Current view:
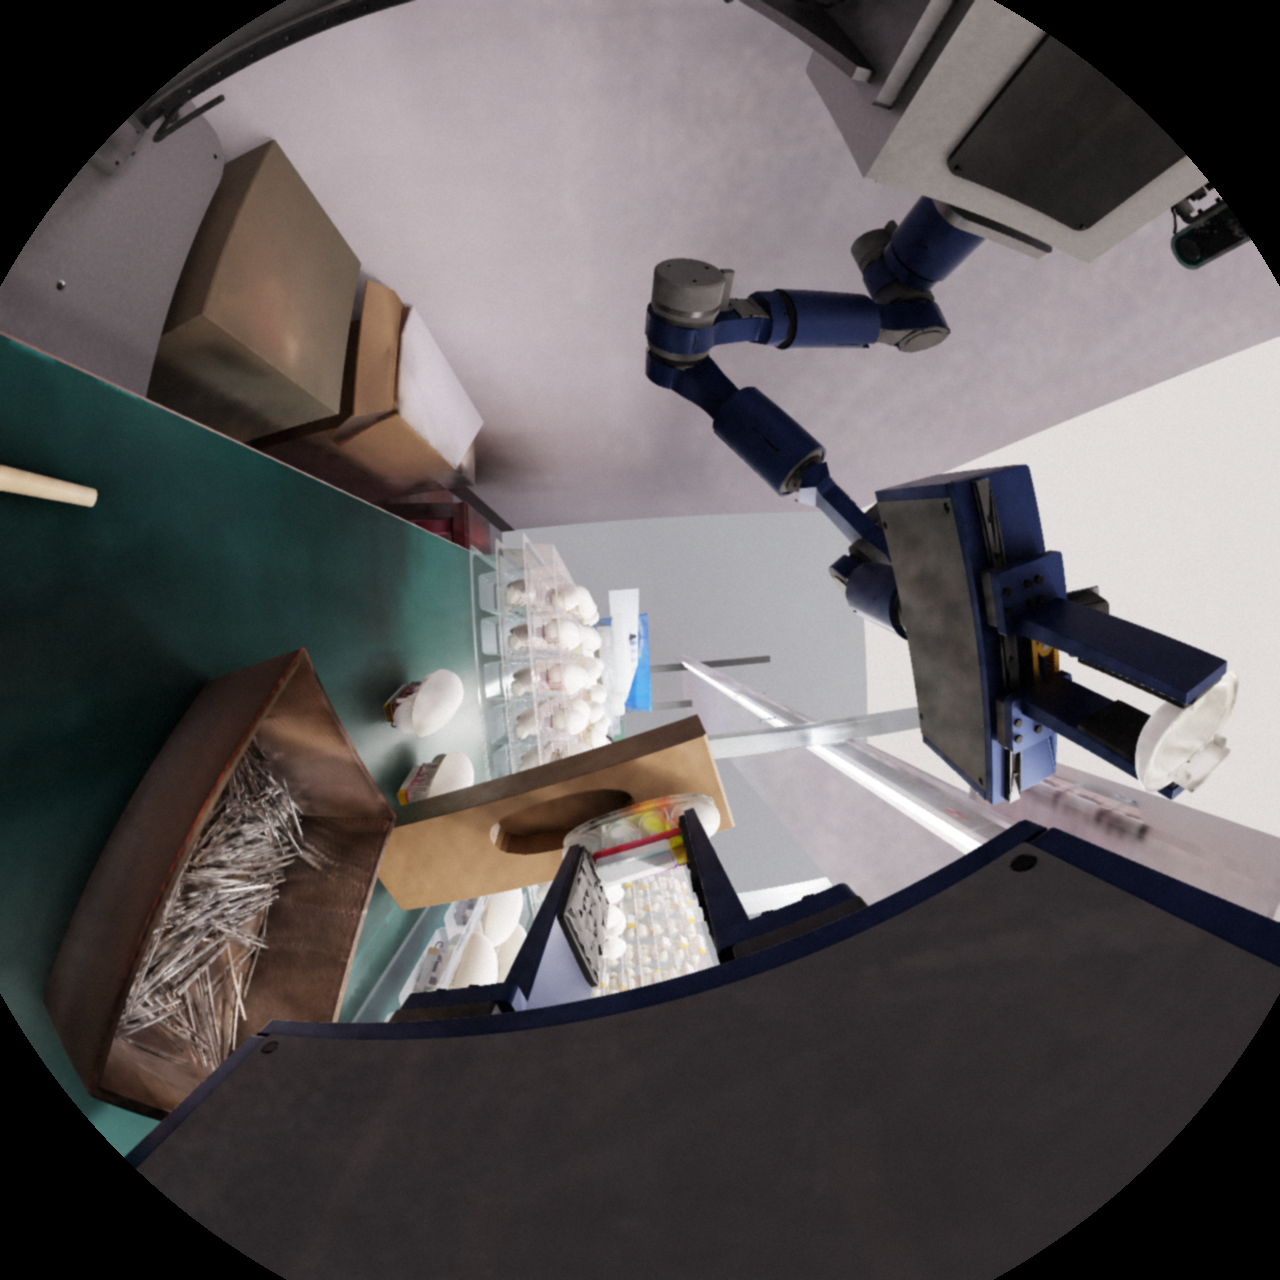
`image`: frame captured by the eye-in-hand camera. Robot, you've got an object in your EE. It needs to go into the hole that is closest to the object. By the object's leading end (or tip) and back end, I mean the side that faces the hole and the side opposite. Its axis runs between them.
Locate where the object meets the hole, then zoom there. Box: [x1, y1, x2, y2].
[380, 560, 840, 1020]
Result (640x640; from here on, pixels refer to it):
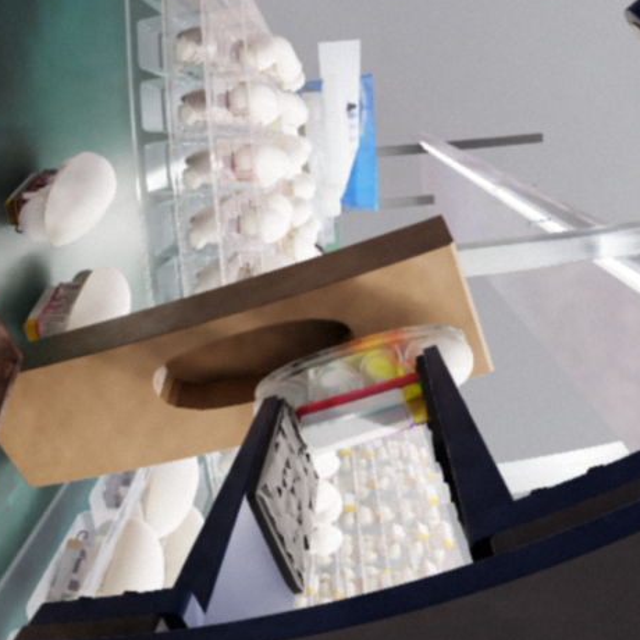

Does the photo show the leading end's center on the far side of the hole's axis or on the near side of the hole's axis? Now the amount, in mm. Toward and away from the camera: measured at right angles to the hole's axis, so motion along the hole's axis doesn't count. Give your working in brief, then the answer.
Leading end at (360, 372), hole at (252, 366)
Gap along the axis ≈ 11.8 mm
Pushed straight in, it lands at (357, 348)
Its miss has a component of 20.0 px to the near side
Scale that way ≈ 2.85 px/mm
Offset = 20.0 / 2.85 = 7.0 mm
So: 7.0 mm to the near side

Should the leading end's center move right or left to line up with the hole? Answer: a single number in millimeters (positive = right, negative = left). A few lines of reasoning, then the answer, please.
Leading end at (360, 372), hole at (252, 366)
Gap along the axis ≈ 11.8 mm
Pushed straight in, it lands at (357, 348)
Its miss has a component of 105.6 px right
Scale that way ≈ 3.51 px/mm
Offset = 105.6 / 3.51 = 30.1 mm
So: -30.1

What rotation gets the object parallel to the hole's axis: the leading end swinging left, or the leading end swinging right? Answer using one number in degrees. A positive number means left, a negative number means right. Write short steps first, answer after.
Leading end at (360, 372)
20 mm back along its center line: (365, 419)
If it were straight, that would be at (365, 418)
The difference has a component of 0.3 px right
At about 4.07 px/mm, that's 0.3 / 4.07 = 0.1 mm
Its back end leans asin(0.1 / 20) = 0° that way
So: 0
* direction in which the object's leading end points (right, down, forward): [-0.07, -0.26, 0.96]
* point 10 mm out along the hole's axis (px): (249, 387)
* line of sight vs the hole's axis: 35°
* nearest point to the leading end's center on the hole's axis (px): (249, 390)
